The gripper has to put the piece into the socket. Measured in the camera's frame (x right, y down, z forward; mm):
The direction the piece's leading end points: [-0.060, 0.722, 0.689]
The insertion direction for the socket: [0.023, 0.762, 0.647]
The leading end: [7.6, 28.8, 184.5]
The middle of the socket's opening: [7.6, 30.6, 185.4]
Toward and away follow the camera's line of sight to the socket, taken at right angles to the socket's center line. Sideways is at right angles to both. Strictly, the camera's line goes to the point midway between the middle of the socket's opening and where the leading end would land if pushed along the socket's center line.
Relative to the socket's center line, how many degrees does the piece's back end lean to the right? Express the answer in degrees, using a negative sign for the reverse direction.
5
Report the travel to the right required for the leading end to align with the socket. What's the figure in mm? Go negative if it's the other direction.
0.0
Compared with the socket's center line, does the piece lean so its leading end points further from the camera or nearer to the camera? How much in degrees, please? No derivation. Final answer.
3° further
